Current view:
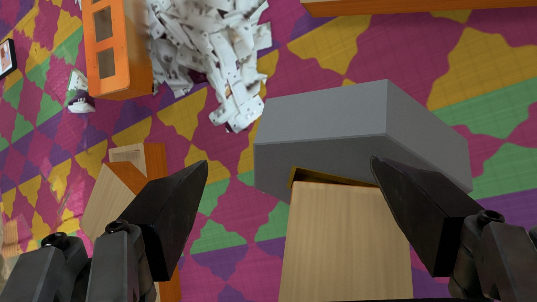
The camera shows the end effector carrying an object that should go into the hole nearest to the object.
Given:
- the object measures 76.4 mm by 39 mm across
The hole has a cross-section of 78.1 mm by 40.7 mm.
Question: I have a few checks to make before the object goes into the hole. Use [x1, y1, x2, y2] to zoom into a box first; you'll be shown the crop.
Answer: [170, 52, 420, 302]
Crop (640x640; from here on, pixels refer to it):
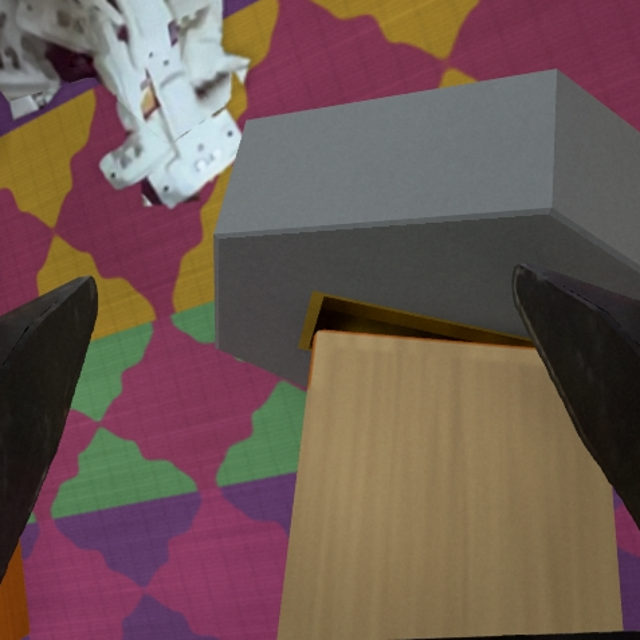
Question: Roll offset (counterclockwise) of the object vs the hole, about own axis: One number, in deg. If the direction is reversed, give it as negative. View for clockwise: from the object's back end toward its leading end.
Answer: 10
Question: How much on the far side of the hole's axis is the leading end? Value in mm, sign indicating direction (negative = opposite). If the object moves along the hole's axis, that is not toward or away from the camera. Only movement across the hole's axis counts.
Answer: 1
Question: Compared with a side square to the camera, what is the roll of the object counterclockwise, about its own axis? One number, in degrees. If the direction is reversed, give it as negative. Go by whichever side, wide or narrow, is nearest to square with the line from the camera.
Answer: -4
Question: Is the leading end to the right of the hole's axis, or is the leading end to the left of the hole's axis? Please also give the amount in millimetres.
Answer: Right, 1 mm
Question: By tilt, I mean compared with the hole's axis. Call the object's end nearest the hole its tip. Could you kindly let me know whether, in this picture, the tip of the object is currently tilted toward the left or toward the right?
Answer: The tip is tilted toward the left.
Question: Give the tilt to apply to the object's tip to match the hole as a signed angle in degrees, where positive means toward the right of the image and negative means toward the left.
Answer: +4°
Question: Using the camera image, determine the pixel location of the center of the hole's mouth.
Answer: [443, 352]
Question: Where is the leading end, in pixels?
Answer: [446, 366]
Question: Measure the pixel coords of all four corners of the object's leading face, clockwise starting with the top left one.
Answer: [316, 328], [600, 352], [567, 400], [323, 377]
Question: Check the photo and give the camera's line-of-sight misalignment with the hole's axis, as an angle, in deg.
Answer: 67°
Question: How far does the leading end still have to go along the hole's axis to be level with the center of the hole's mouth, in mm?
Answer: 4 mm
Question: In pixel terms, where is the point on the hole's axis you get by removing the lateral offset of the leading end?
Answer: [442, 364]
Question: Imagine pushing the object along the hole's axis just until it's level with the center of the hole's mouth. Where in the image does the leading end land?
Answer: [448, 355]
